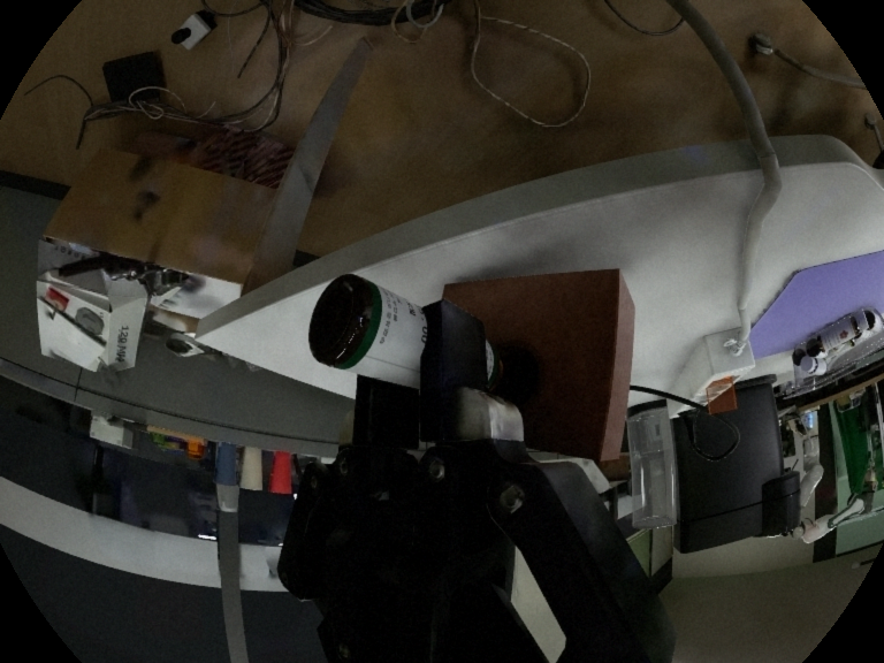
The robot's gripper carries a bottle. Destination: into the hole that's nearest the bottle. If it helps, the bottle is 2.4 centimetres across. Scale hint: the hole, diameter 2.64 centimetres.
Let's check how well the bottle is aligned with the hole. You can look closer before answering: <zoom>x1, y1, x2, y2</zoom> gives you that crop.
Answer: <zoom>260, 140, 630, 510</zoom>
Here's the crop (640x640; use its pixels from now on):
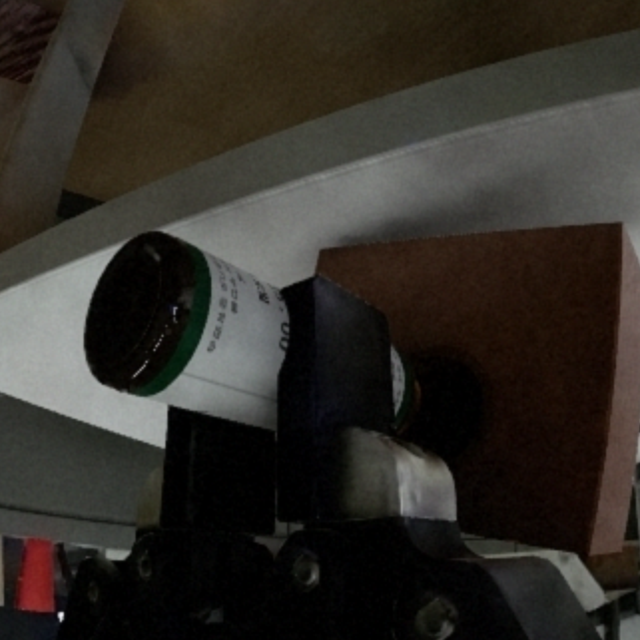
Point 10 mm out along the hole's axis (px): (410, 400)
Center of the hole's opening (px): (431, 409)
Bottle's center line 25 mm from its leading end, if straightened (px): (322, 373)
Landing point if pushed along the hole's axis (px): (413, 411)
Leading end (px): (390, 402)
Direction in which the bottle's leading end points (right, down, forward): [0.63, 0.28, 0.72]
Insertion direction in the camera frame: [0.63, 0.31, 0.71]
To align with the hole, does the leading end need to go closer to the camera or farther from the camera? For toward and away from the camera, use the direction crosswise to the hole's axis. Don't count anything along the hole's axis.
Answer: Closer
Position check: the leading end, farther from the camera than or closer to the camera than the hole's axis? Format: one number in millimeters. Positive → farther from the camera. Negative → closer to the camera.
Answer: 5
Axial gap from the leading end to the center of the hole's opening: 10 mm
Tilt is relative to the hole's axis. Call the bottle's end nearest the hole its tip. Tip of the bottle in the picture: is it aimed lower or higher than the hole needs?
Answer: higher
